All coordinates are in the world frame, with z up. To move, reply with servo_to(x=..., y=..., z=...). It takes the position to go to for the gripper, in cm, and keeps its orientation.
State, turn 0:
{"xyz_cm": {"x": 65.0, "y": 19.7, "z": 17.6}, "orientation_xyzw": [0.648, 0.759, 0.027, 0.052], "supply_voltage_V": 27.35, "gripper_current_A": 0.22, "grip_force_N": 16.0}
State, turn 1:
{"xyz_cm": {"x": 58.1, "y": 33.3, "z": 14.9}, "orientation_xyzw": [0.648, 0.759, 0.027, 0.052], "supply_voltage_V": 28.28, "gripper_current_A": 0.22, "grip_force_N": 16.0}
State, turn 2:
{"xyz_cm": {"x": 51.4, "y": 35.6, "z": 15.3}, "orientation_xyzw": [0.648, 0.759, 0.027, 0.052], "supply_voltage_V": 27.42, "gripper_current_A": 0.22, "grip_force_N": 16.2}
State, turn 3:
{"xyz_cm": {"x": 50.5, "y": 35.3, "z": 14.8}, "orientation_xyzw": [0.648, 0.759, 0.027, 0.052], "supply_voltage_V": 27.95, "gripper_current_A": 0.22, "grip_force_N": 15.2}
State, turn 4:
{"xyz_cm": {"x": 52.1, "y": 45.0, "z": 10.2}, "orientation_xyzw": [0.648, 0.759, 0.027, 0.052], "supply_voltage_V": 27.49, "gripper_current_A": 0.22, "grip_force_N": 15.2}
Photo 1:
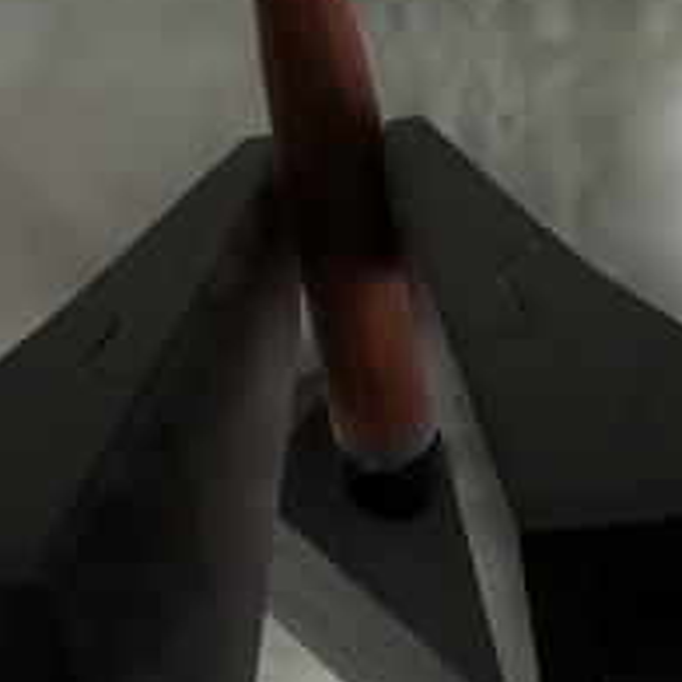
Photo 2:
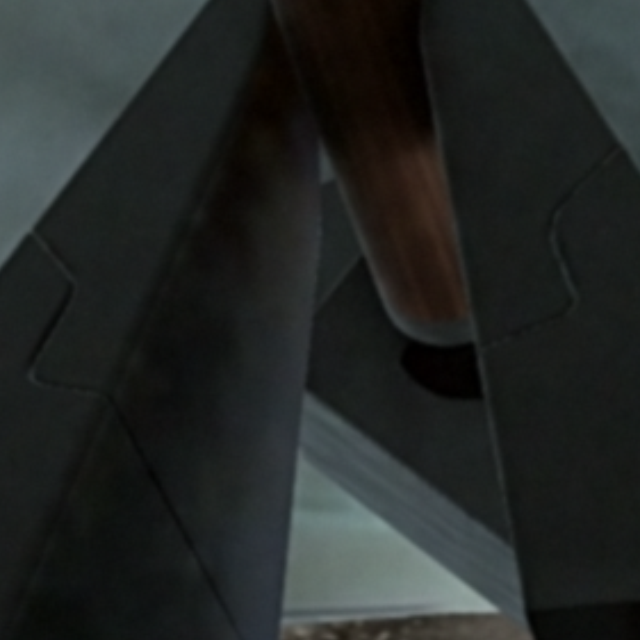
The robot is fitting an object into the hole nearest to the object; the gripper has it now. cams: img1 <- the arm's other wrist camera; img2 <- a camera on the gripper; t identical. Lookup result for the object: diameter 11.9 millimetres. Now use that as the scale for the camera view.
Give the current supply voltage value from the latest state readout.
27.49 V
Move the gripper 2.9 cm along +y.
servo_to(x=52.1, y=47.9, z=10.2)
